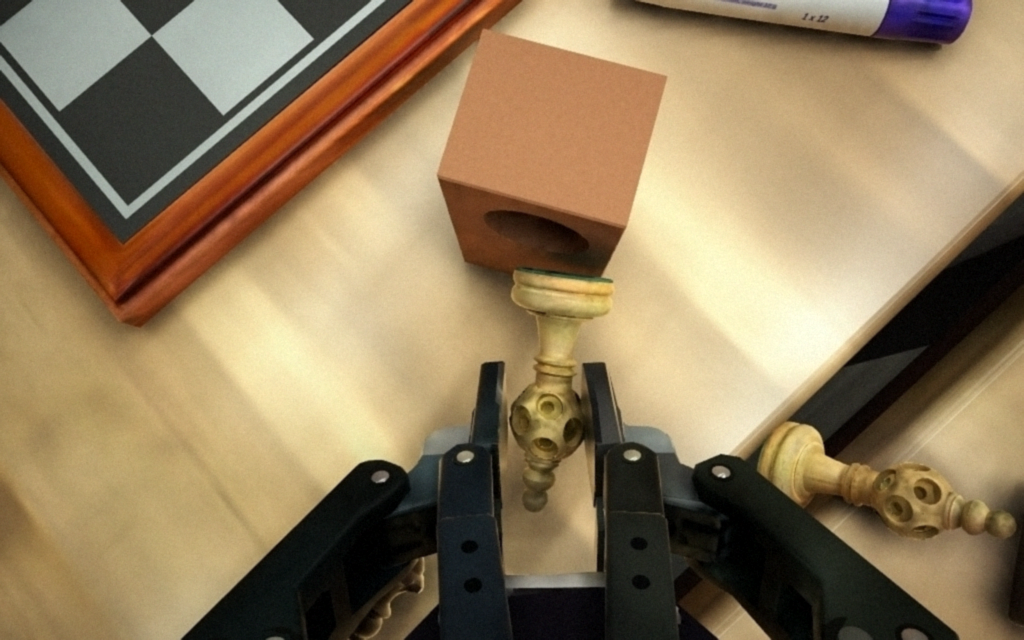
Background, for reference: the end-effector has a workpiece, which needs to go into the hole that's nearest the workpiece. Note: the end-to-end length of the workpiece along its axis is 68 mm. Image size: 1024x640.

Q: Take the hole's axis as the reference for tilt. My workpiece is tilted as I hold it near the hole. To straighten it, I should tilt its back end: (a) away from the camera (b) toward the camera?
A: b
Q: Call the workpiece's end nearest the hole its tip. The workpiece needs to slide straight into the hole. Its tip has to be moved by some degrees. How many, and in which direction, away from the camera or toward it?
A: 14 degrees, away from the camera.
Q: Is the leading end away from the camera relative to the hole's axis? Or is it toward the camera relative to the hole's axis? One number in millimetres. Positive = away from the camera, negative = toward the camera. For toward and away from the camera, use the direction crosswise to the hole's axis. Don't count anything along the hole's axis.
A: 12
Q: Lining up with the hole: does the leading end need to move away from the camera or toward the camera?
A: toward
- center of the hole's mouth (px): [535, 233]
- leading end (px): [564, 272]
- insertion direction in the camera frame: [0.28, -0.95, 0.15]
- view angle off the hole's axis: 74°
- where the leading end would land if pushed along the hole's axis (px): [569, 254]
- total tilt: 17°
